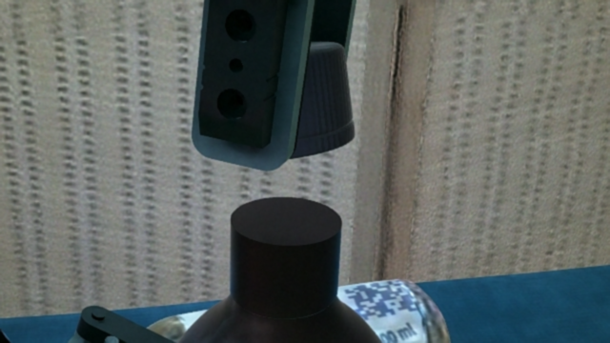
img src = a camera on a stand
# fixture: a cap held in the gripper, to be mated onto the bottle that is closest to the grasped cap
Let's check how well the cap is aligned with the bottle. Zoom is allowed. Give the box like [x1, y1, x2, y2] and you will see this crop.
[190, 30, 430, 270]
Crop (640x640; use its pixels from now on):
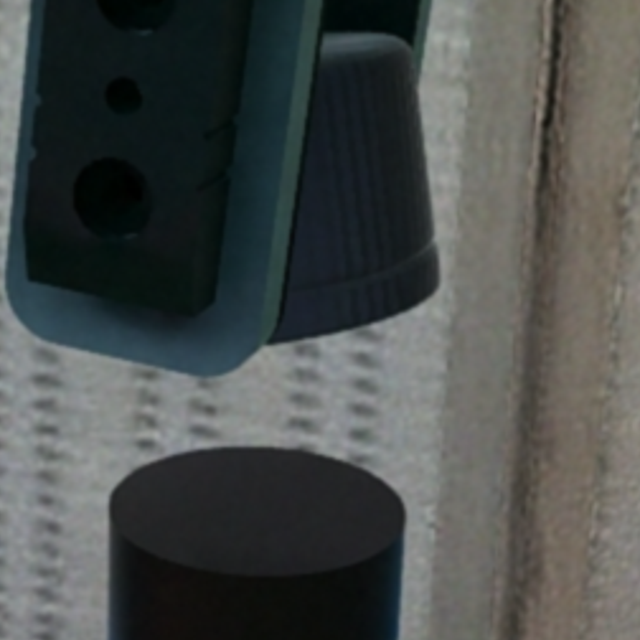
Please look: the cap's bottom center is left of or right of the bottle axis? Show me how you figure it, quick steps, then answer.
Bottom at (260, 308), bottle at (257, 505)
Gap along the axis ≈ 19.8 mm
Pushed straight on, it lands at (250, 505)
Its miss has a component of 7.3 px left
Scale that way ≈ 10.69 px/mm
Offset = 7.3 / 10.69 = 0.7 mm
Answer: left
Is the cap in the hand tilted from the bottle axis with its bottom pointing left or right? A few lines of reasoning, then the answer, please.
Bottom at (260, 308)
10 mm back along its center line: (247, 199)
If it were straight, that would be at (265, 202)
The difference has a component of 18.5 px left
At about 11.28 px/mm, that's 18.5 / 11.28 = 1.6 mm
Its upper end leans asin(1.6 / 10) = 9° that way, so its bottom points right
Answer: right
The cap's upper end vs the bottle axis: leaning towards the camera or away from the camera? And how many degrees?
away, 8°
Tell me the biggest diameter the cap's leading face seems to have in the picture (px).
364 px
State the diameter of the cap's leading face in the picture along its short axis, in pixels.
80 px
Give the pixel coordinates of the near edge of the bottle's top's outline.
(254, 576)
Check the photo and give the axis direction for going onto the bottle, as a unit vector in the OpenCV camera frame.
[-0.06, 0.92, 0.39]
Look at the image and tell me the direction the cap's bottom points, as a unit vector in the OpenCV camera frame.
[0.11, 0.96, 0.25]
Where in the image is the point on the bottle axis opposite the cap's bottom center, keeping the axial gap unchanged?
(267, 308)
